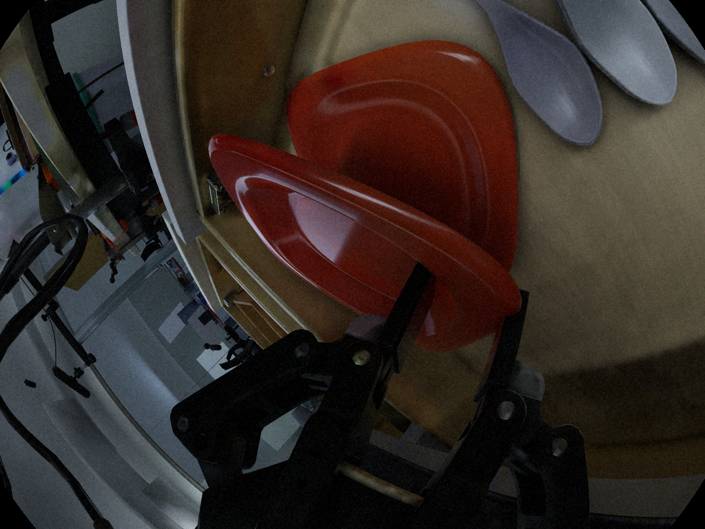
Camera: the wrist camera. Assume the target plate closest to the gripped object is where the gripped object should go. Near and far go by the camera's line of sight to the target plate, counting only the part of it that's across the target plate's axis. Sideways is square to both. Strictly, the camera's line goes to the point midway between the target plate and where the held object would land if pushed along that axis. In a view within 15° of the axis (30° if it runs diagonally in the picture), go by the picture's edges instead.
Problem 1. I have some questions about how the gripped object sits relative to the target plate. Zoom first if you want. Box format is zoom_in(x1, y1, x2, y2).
zoom_in(210, 0, 640, 430)
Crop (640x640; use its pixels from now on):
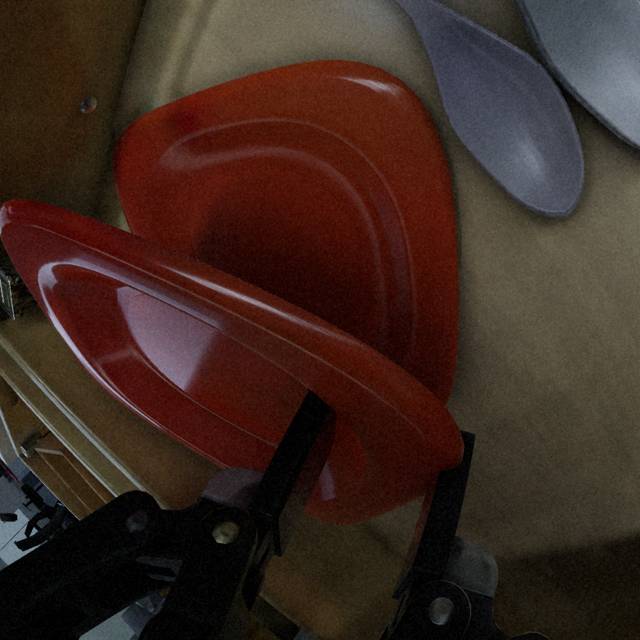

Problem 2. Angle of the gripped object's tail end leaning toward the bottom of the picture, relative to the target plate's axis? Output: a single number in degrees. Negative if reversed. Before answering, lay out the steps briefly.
Leading end at (219, 374)
10 mm back along its center line: (204, 396)
If it were straight, that would be at (202, 392)
The difference has a component of 5.2 px toward the bottom of the picture
At about 2.87 px/mm, that's 5.2 / 2.87 = 1.8 mm
Its tail end leans asin(1.8 / 10) = 10° that way, so its leading end points toward the top of the picture
Answer: 10

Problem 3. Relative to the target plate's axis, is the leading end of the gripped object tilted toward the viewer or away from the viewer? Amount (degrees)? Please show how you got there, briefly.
Leading end at (219, 374)
10 mm back along its center line: (204, 396)
If it were straight, that would be at (202, 392)
The difference has a component of 2.5 px away from the viewer
At about 1.39 px/mm, that's 2.5 / 1.39 = 1.8 mm
Its tail end leans asin(1.8 / 10) = 10° that way, so its leading end points toward the viewer
Answer: 10 deg toward

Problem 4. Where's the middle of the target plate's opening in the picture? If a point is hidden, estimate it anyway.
(263, 274)

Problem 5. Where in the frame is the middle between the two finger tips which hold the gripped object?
(388, 433)

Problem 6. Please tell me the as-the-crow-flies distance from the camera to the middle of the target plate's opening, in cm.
17.9 cm

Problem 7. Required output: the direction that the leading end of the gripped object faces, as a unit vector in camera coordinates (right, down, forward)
[0.54, -0.79, 0.31]

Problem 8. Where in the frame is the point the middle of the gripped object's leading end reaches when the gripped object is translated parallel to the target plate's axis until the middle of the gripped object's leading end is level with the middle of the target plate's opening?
(286, 307)

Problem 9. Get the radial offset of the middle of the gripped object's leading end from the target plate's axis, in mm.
17.3
